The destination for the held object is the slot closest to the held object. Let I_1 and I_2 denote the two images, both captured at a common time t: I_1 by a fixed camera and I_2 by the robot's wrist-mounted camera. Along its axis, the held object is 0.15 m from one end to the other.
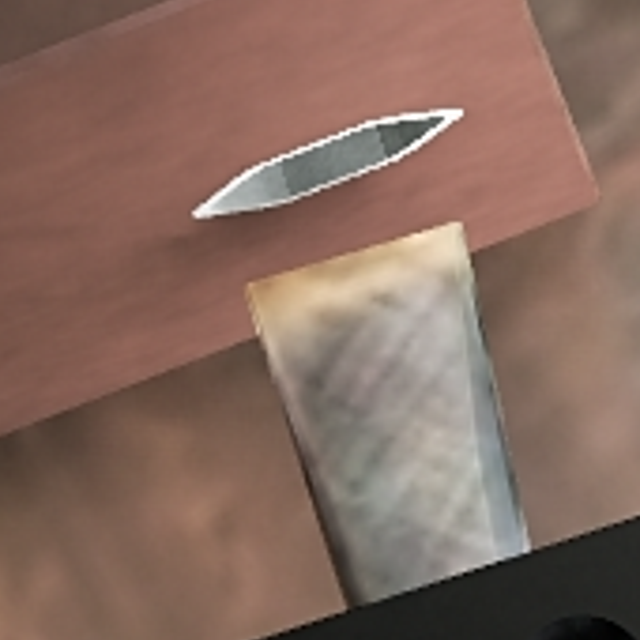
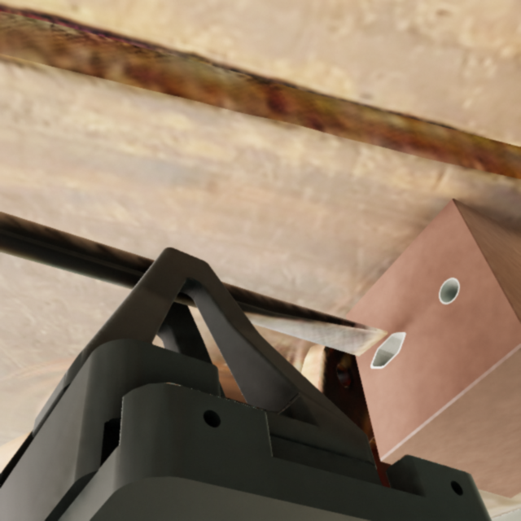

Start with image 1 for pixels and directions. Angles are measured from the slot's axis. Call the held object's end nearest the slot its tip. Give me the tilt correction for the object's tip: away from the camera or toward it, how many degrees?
Toward the camera, 7°

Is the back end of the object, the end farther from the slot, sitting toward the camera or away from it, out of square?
Toward the camera

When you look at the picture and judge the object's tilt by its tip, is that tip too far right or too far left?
The tip is too far right.

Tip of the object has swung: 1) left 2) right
2
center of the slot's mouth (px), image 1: [327, 163]
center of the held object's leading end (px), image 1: [352, 255]
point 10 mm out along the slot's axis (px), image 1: [369, 286]
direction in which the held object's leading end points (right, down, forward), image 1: [-0.26, -0.81, 0.53]
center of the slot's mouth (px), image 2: [387, 350]
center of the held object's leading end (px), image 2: [372, 344]
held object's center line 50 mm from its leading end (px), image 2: [260, 310]
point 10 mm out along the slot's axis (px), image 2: [366, 342]
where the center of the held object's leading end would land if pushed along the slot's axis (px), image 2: [388, 349]
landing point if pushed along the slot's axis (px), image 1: [322, 165]

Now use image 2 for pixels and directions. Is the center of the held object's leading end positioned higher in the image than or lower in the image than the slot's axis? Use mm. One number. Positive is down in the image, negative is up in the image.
0

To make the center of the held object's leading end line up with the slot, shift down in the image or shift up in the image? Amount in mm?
0 mm
